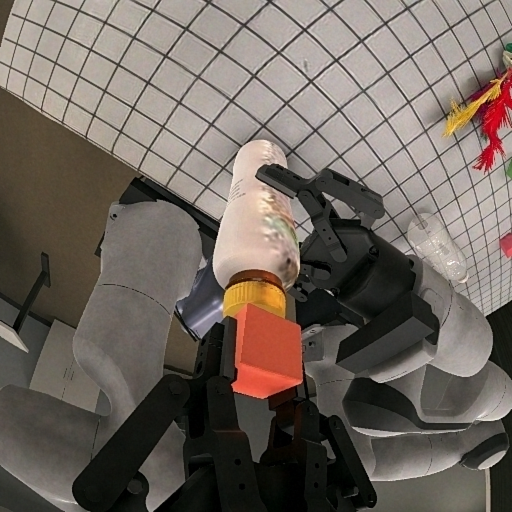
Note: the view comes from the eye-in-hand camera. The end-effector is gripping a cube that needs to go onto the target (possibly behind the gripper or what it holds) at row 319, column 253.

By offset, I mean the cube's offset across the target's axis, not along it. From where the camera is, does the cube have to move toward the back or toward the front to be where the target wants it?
back
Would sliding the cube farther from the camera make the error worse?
No
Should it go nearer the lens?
No
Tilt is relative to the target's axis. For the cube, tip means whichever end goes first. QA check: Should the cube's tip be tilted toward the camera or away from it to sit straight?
The tip should be tilted 7° toward the camera.
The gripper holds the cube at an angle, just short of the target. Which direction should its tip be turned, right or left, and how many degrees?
Left, 2 degrees
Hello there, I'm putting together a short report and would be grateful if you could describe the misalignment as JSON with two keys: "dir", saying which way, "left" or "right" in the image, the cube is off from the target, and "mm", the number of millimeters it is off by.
{"dir": "right", "mm": 2.9}
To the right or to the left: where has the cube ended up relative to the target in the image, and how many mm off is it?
To the right, 2.9 mm
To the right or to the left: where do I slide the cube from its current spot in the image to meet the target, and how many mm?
To the left, 2.9 mm
